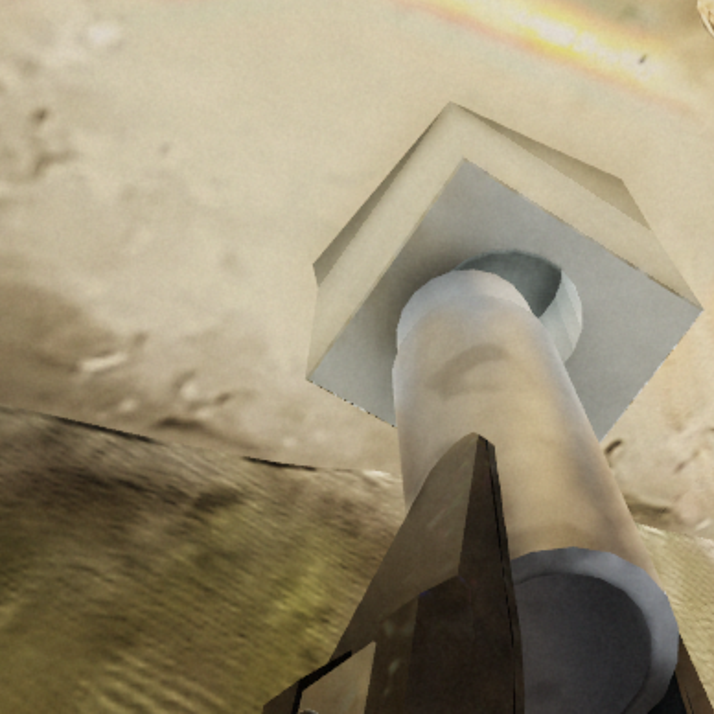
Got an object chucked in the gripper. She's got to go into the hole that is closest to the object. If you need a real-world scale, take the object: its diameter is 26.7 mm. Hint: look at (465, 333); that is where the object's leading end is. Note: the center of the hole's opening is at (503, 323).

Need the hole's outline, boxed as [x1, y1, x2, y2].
[424, 250, 581, 393]
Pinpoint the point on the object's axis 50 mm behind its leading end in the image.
(510, 501)
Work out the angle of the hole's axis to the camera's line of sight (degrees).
28 degrees
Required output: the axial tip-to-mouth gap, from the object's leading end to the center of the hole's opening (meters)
0.003 m
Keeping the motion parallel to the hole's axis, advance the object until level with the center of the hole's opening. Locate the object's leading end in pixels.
(464, 326)
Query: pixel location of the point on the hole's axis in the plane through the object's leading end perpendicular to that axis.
(505, 330)
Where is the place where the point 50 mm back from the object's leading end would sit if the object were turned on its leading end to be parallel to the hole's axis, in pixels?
(494, 515)
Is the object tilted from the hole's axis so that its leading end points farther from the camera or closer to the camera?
farther
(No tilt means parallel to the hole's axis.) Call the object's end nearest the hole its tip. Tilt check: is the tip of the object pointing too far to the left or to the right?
left
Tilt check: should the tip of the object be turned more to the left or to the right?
right
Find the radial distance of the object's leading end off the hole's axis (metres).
0.007 m
